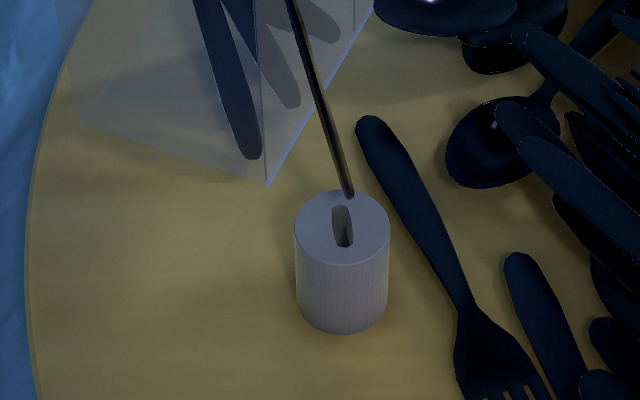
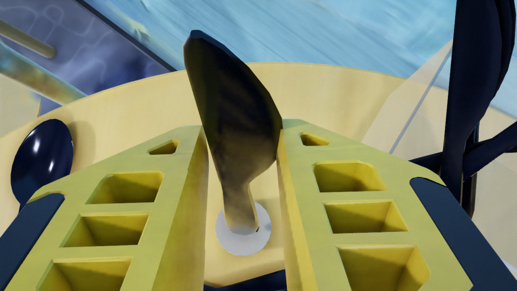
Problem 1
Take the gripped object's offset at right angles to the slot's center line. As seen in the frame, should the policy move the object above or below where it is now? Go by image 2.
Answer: Above
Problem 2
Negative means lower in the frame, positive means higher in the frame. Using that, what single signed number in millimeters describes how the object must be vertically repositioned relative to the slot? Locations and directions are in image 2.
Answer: +2.1 mm
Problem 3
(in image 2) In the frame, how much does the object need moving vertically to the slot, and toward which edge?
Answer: 2.1 mm, toward the top edge
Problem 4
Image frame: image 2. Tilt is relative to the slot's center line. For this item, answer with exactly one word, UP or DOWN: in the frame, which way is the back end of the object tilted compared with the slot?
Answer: UP
